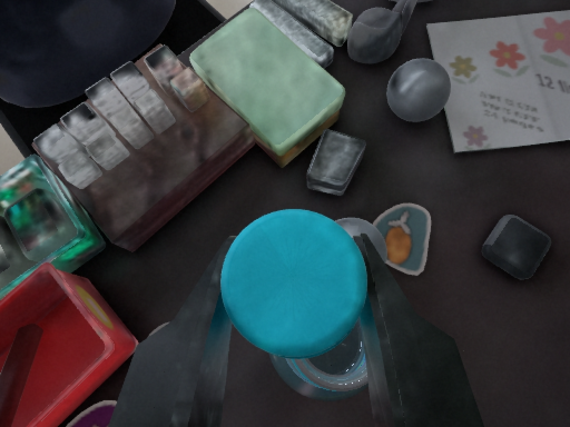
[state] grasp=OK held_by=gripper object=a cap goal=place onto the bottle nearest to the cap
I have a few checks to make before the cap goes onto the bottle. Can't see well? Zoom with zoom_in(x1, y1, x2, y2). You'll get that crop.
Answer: zoom_in(160, 157, 430, 427)
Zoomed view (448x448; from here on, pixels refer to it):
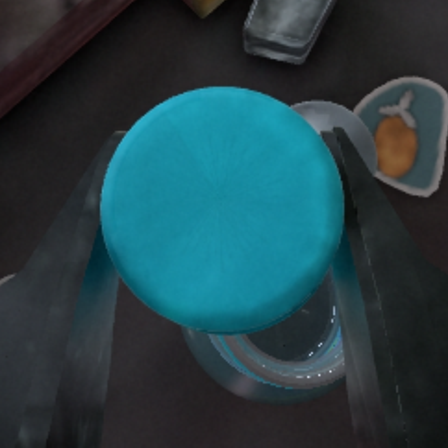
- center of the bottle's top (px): (298, 298)
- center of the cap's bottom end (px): (225, 217)
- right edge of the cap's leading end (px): (337, 216)
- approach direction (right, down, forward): [0.07, 0.31, 0.95]
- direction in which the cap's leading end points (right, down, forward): [0.07, 0.31, 0.95]

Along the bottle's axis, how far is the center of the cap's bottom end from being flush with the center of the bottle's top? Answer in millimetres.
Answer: Hard to tell when looking along the axis: about 1 to 12 mm. A side view would help.
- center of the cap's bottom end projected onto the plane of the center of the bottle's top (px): (228, 223)
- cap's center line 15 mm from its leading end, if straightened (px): (220, 203)

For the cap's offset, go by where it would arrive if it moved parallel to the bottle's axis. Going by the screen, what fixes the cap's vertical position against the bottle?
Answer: Bring it lower

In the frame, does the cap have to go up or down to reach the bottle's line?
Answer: It has to go down in the frame.

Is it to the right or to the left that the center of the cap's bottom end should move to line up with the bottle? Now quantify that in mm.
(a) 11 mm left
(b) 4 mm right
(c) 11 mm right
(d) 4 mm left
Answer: c

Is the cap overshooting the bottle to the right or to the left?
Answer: left
